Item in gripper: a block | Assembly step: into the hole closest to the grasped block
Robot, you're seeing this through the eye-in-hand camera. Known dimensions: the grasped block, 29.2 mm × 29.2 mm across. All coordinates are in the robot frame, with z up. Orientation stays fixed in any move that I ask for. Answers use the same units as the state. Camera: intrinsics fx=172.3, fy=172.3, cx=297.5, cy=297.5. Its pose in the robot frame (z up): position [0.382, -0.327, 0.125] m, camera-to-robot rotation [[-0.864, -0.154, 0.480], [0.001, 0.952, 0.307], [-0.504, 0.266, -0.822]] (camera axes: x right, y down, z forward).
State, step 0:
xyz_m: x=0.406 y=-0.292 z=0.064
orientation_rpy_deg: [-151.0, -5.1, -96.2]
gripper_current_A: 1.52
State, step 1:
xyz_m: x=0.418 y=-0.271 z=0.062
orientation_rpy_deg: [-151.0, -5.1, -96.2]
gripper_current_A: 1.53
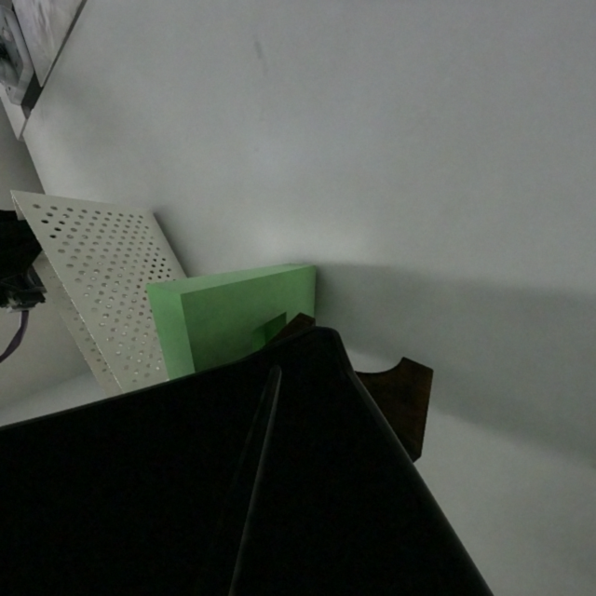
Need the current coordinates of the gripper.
x=0.418 y=-0.271 z=0.062
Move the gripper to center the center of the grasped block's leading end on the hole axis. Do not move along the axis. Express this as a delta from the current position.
x=0.000 y=0.003 z=-0.003
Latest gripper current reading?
1.53 A
